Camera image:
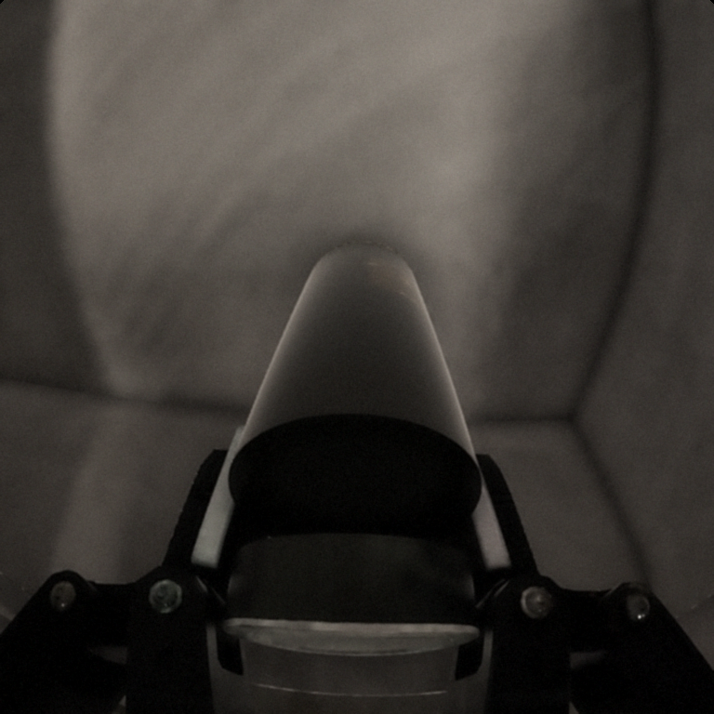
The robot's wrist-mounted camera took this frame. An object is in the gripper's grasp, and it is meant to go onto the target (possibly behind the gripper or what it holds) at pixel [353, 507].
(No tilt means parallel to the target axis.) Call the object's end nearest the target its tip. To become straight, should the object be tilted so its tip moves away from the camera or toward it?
It should be tilted so its tip moves away from the camera.

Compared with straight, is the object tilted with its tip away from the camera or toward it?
It's tilted with its tip toward the camera.

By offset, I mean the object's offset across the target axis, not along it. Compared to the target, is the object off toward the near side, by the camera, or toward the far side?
Toward the far side, 12.7 mm.

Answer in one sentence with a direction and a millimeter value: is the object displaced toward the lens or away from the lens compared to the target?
It is displaced 12.7 mm away from the lens.

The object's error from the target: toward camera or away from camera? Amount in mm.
Away from camera, 12.7 mm.
